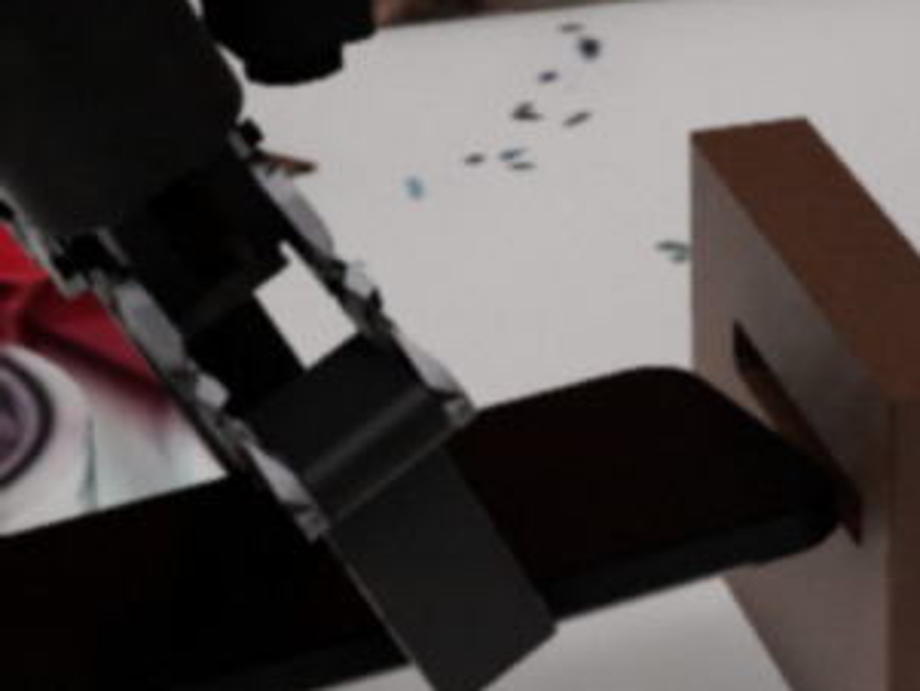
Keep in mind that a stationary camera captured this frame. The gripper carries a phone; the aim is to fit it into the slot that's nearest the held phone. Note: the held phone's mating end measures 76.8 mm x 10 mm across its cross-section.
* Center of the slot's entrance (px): (795, 430)
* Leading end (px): (767, 442)
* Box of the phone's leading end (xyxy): [693, 369, 846, 517]
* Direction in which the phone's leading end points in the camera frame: [0.89, -0.24, 0.39]
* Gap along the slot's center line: 6.1 mm
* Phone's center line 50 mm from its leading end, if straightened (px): (507, 481)
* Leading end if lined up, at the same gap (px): (764, 434)
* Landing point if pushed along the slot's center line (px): (798, 437)
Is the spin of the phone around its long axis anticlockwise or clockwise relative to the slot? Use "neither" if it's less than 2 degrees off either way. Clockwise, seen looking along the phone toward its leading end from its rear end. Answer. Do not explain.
Anticlockwise
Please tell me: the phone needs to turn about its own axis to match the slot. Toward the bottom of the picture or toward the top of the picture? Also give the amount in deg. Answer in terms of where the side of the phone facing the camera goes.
Down, 5 degrees
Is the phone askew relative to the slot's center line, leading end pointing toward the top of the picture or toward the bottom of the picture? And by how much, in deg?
Up, 6 degrees
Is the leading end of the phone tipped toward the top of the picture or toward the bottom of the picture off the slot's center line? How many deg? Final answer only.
Up, 6 degrees
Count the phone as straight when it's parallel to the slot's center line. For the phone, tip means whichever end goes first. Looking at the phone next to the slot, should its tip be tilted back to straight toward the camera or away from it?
Its tip should be tilted back toward the camera.
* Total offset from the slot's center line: 2.0 mm
